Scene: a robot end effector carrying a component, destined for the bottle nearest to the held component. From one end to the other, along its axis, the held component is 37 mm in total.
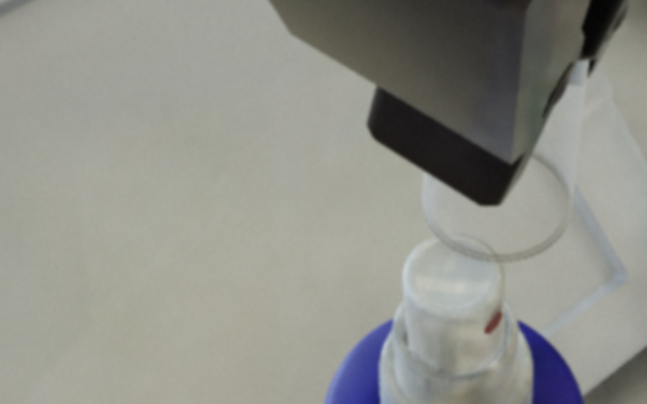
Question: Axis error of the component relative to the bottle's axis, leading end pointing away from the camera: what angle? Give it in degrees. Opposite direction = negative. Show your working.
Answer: Leading end at (497, 201)
10 mm back along its center line: (500, 159)
If it were straight, that would be at (499, 162)
The difference has a component of 2.9 px further from the camera
At about 5.43 px/mm, that's 2.9 / 5.43 = 0.5 mm
Its back end leans asin(0.5 / 10) = 3° that way, so its leading end points nearer to the camera
Answer: -3
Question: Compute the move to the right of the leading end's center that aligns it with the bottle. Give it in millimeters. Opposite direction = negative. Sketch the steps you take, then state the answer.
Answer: Leading end at (497, 201), bottle at (453, 273)
Gap along the axis ≈ 9.3 mm
Pushed straight on, it lands at (495, 234)
Its miss has a component of 39.9 px to the right
Scale that way ≈ 6.32 px/mm
Offset = 39.9 / 6.32 = 6.3 mm
Answer: -6.3
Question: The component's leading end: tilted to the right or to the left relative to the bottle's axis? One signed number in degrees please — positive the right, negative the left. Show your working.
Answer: Leading end at (497, 201)
10 mm back along its center line: (500, 159)
If it were straight, that would be at (499, 162)
The difference has a component of 1.3 px to the right
At about 6.77 px/mm, that's 1.3 / 6.77 = 0.2 mm
Its back end leans asin(0.2 / 10) = 1° that way, so its leading end points to the left
Answer: -1
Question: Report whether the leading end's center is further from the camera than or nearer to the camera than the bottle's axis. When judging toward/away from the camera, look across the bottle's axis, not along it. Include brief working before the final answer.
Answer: Leading end at (497, 201), bottle at (453, 273)
Gap along the axis ≈ 9.3 mm
Pushed straight on, it lands at (495, 234)
Its miss has a component of 40.4 px further from the camera
Scale that way ≈ 5.33 px/mm
Offset = 40.4 / 5.33 = 7.6 mm
Answer: further
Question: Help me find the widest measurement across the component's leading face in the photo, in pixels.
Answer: 150 px
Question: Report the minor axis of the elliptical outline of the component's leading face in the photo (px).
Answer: 117 px
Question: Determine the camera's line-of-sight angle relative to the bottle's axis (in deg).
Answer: 32°
